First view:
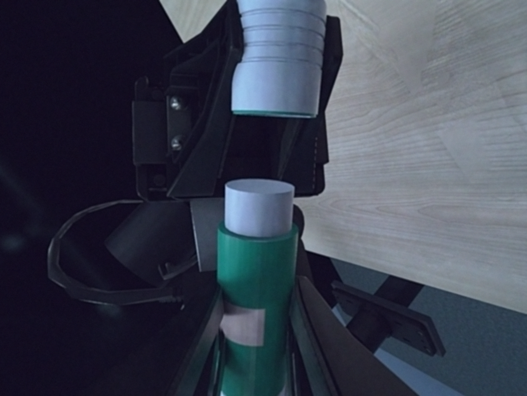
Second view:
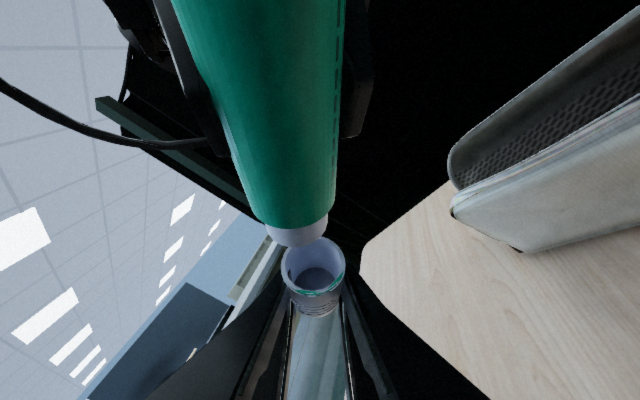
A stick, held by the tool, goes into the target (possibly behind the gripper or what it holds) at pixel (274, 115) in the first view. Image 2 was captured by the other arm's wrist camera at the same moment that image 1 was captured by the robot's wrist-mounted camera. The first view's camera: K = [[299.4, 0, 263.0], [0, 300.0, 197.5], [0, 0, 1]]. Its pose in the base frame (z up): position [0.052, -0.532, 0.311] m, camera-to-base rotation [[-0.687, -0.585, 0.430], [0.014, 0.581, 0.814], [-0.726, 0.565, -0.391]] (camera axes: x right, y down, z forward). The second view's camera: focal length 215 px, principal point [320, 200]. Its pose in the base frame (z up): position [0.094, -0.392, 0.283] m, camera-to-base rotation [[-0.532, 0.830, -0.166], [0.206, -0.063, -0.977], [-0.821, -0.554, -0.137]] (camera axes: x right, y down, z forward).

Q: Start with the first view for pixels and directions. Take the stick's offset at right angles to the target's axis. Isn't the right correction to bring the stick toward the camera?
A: No
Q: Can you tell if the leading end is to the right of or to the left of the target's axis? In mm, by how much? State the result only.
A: 3 mm left
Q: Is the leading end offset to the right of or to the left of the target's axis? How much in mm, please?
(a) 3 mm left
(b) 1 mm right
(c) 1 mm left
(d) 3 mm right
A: a
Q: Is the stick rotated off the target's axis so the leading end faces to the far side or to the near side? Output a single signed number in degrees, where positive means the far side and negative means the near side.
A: 0
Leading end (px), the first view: [260, 185]
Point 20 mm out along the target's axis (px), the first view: [270, 182]
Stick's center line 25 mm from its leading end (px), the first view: [256, 264]
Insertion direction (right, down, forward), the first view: [0.05, -0.97, -0.25]
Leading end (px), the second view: [297, 220]
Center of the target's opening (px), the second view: [313, 262]
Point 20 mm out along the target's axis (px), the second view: [310, 232]
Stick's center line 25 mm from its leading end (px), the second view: [287, 158]
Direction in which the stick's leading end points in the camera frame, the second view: [0.01, 0.67, 0.74]
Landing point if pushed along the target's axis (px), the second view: [301, 250]
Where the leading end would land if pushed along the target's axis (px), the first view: [263, 114]
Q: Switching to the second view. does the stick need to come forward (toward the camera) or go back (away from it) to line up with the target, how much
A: forward, 5 mm
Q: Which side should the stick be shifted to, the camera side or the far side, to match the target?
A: The camera side, 5 mm.
